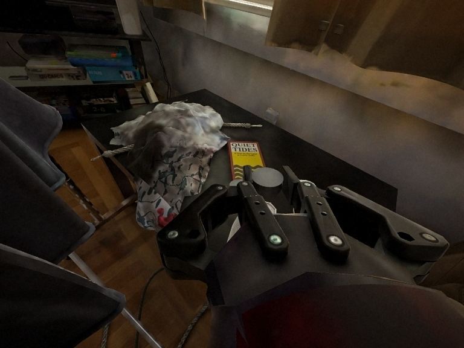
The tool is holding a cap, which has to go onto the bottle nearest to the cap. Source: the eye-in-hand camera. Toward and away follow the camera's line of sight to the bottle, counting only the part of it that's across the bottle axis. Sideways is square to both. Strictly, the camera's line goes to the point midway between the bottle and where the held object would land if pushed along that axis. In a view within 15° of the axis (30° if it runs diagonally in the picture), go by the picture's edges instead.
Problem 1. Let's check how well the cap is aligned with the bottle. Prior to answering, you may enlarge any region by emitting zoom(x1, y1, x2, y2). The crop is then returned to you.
zoom(200, 160, 300, 260)
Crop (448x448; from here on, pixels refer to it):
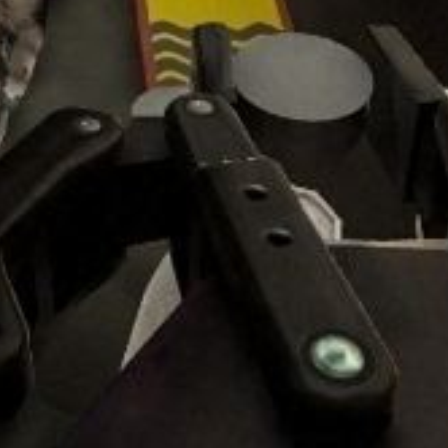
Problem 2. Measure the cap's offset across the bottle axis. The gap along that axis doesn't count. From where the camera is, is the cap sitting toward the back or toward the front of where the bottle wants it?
back
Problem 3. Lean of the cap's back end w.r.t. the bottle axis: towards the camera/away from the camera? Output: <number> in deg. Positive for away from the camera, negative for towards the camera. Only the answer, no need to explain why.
5
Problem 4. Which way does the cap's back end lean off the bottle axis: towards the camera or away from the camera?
away
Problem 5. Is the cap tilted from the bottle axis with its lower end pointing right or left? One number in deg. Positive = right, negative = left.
12
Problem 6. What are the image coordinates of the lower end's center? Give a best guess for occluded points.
(294, 116)
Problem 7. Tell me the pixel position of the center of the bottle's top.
(295, 225)
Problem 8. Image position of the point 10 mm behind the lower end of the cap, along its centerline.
(299, 81)
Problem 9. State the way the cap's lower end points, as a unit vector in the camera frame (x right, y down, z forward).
[0.01, 0.79, 0.61]
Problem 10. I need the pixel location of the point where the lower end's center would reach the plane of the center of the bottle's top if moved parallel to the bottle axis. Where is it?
(257, 196)
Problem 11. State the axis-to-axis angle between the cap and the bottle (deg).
13
